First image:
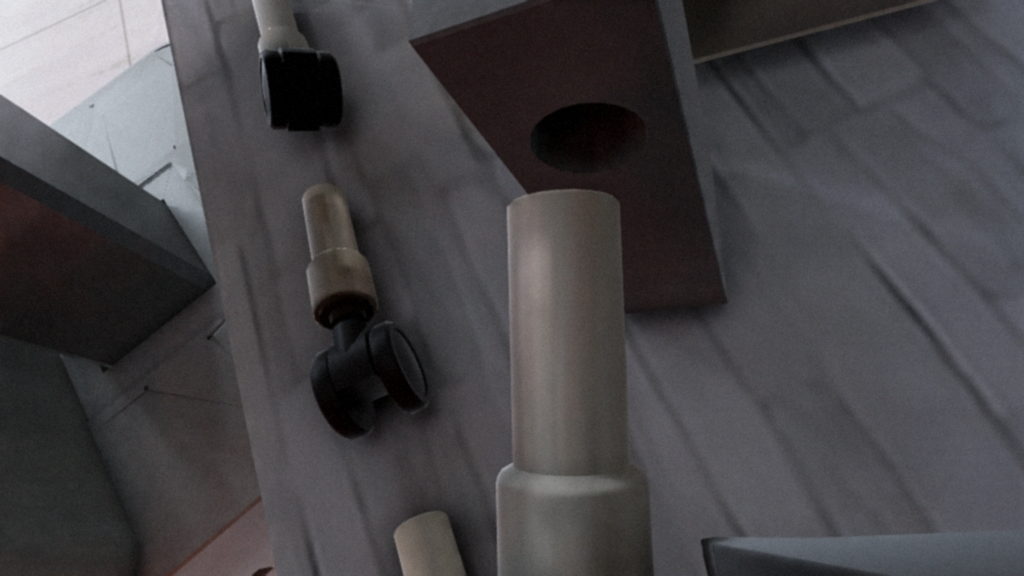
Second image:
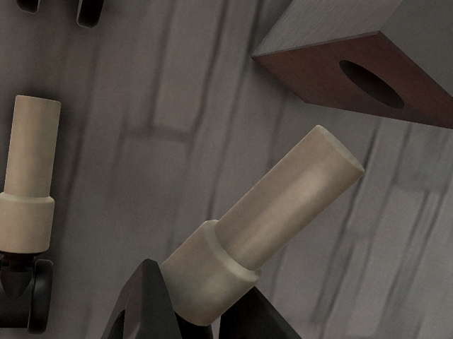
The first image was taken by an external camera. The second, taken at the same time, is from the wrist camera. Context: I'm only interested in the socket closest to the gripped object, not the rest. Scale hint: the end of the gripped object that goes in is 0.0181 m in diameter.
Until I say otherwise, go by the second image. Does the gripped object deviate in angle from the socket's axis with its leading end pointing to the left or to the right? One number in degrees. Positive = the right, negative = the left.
8
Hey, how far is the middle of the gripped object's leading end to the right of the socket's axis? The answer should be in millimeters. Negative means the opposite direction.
3.8
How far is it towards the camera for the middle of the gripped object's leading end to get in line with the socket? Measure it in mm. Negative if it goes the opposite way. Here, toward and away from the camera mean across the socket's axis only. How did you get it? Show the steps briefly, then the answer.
The second image: leading end at [342, 147], socket at [371, 85]
The first image: leading end at [562, 203], socket at [588, 141]
Let g be the gap along the axis, d the offset away from the second image's camera, and s the offset to the right in the second image
s ≈ 3.8 mm
In the second image it looks 15.1 mm out along the axis: 0.97 g + 0.24 d = 15.1
In the first image it looks -3.8 mm across the axis (right is positive): 0.59 d + 0.8 s = -3.8
Solving: g = 18.4 mm, d = -11.6 mm
So: -11.6
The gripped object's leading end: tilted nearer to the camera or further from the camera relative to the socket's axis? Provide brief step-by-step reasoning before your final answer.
If it were straight, the gripped object would be seen about 83° from end-on
It's seen about 96° from end-on
Its rear end leans 96 - 83 = 13° further from the camera, so its leading end points nearer to the camera
So: nearer
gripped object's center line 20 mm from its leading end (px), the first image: [567, 345]
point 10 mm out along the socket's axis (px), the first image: [589, 192]
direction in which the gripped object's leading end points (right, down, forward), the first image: [-0.02, -0.99, 0.10]
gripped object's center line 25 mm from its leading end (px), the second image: [266, 218]
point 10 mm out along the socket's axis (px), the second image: [346, 116]
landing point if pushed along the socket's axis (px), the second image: [392, 84]
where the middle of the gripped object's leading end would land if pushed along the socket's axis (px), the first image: [561, 97]
